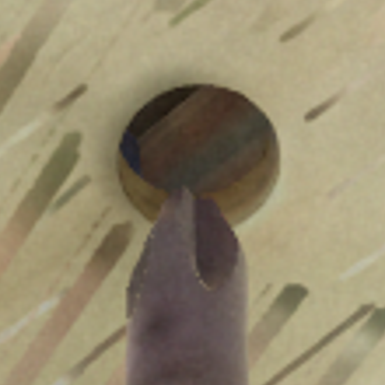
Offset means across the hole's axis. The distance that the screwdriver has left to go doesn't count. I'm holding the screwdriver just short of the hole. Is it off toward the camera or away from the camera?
It's off away from the camera.
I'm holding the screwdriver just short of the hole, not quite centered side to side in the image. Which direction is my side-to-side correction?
Rightward.
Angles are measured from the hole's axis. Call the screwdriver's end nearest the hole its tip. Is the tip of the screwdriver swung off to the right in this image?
Yes.
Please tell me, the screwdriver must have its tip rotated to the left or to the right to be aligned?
To the left.
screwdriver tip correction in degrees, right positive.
-4
